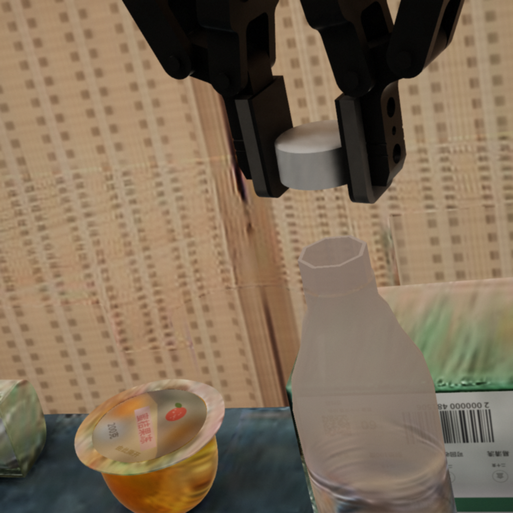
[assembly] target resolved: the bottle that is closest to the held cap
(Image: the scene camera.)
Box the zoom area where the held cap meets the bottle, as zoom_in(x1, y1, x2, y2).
zoom_in(240, 140, 460, 360)
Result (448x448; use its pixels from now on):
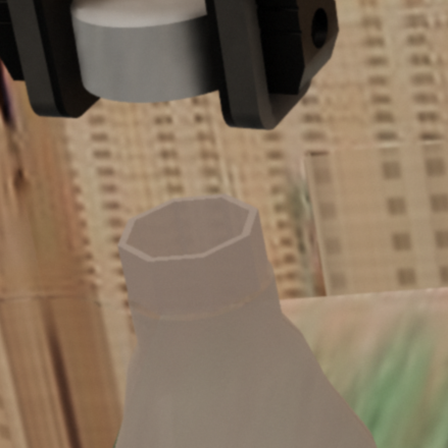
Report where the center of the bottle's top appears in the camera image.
(187, 227)
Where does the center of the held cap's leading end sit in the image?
(172, 67)
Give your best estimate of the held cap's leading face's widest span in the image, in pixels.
182
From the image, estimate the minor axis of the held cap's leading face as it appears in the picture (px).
63
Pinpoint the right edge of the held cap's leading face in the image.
(262, 52)
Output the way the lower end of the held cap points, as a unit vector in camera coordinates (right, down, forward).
[0.16, 0.90, 0.41]
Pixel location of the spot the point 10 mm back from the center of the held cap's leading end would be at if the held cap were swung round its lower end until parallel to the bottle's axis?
(160, 12)
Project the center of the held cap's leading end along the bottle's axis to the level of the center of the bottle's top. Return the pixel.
(204, 224)
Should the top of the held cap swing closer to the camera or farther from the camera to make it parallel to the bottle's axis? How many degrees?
2° closer
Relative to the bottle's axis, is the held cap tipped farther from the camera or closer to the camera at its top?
farther
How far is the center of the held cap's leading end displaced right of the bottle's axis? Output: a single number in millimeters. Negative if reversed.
2.9
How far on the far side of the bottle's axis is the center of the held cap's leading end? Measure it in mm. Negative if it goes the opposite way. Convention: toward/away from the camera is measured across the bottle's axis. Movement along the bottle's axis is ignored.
-0.1
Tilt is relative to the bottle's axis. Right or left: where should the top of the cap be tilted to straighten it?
left
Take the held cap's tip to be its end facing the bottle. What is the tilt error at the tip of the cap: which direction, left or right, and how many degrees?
Left, 3°
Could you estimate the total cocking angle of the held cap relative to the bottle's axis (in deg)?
3
